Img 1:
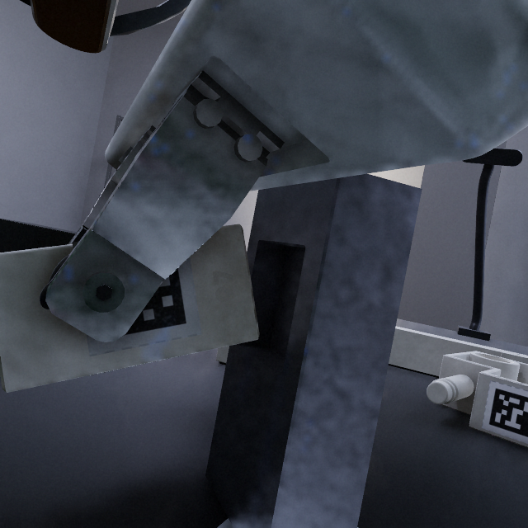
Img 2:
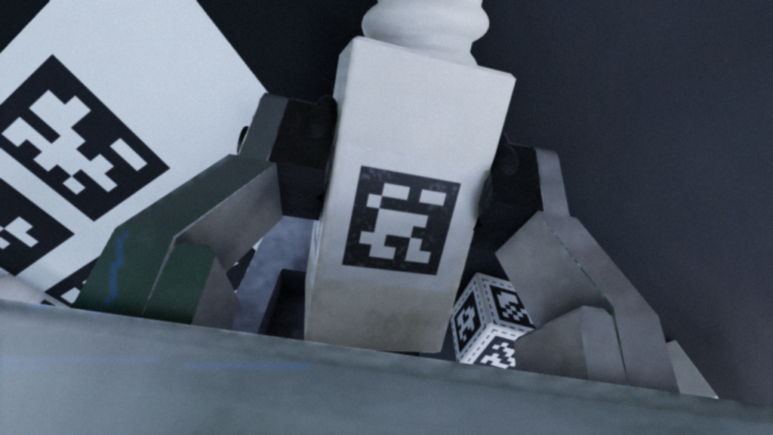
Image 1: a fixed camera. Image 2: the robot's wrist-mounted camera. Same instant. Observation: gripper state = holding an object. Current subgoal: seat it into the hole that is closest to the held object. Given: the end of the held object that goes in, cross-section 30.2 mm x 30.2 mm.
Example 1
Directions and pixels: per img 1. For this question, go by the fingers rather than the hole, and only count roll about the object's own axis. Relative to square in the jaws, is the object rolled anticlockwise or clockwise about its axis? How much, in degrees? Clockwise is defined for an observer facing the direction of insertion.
8.6 deg anticlockwise
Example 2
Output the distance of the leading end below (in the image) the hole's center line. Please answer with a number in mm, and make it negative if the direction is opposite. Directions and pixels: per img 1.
-3
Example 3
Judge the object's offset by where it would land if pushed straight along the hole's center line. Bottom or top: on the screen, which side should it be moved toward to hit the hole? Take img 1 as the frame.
bottom
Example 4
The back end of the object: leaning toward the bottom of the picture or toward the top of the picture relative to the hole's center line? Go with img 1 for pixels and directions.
down
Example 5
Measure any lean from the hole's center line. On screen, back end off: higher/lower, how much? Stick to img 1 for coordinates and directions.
Lower, 17.5°
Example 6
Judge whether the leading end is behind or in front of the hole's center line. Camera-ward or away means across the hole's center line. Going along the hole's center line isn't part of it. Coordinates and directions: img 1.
behind
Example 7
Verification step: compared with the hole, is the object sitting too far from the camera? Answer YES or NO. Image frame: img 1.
YES
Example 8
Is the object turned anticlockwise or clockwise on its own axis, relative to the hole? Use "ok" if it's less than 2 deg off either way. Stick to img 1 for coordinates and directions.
anticlockwise
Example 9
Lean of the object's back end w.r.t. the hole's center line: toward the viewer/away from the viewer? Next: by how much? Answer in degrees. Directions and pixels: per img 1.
1.4 deg away
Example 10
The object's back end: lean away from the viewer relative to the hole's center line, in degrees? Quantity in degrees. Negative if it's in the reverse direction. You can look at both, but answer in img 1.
1.4
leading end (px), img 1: (234, 282)
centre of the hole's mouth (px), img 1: (268, 300)
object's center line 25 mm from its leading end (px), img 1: (145, 297)
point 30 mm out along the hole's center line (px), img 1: (159, 284)
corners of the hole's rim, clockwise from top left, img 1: (258, 239), (306, 244), (281, 377), (238, 345)
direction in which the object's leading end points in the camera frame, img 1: [0.92, -0.14, 0.35]
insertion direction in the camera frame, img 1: [0.91, 0.16, 0.38]
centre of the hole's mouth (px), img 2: (328, 319)
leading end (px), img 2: (365, 313)
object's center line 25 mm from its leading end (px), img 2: (385, 218)
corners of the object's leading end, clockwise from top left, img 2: (305, 280), (407, 289), (441, 355), (303, 349)
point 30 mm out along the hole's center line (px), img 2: (344, 229)
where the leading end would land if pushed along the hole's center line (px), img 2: (360, 332)
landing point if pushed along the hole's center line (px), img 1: (259, 286)
